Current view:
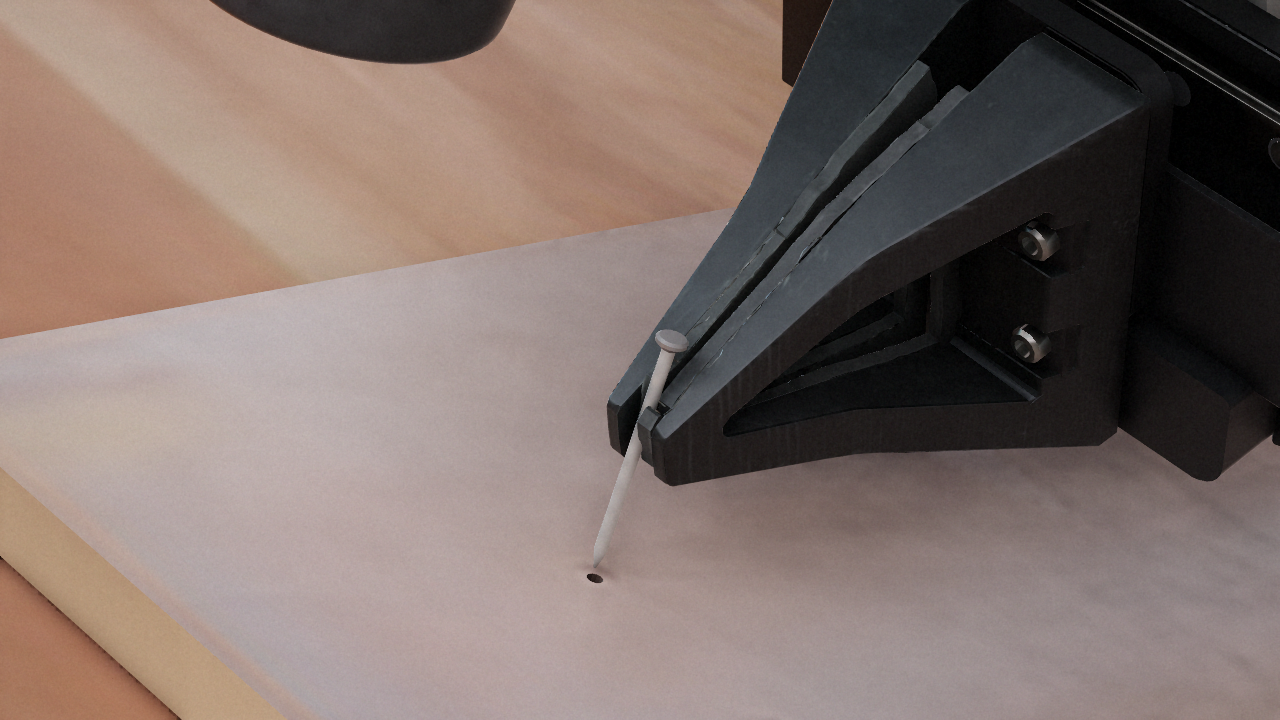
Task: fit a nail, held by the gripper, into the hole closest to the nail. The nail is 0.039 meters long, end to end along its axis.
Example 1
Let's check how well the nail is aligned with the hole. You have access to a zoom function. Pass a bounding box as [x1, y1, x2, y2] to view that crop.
[470, 400, 670, 600]
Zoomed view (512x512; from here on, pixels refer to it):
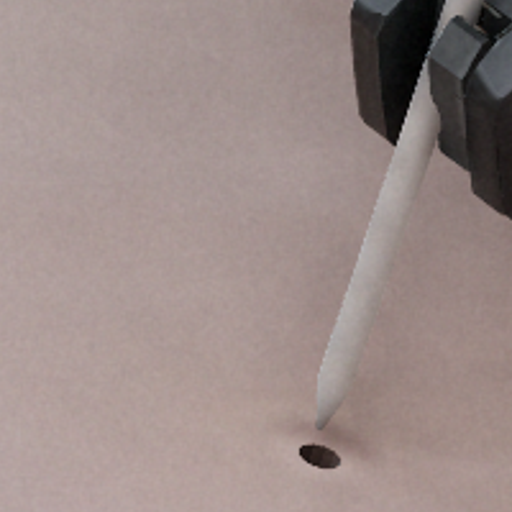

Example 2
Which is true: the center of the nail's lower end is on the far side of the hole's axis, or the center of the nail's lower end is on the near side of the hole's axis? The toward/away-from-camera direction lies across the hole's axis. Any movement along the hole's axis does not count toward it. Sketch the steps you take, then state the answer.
Bottom at [319, 428], hole at [319, 456]
Gap along the axis ≈ 0.5 mm
Pushed straight in, it lands at [317, 435]
Its miss has a component of 19.7 px to the far side
Scale that way ≈ 8.92 px/mm
Offset = 19.7 / 8.92 = 2.2 mm
=> far side

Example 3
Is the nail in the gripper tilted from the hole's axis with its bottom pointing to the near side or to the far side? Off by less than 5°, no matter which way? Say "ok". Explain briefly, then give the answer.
If it were straight, the nail would be seen about 61° from end-on
It's seen about 60° from end-on
Its upper end leans 61 - 60 = 1° to the near side, so its bottom points to the far side
=> ok

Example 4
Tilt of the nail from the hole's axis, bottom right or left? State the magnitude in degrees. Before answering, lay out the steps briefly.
Bottom at [319, 428]
20 mm back along its center line: [422, 126]
If it were straight, that would be at [420, 123]
The difference has a component of 3.0 px right
At about 18.4 px/mm, that's 3.0 / 18.4 = 0.2 mm
Its upper end leans asin(0.2 / 20) = 1° that way, so its bottom points left
=> 1° left
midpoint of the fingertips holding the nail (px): [445, 100]
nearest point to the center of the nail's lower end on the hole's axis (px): [321, 449]
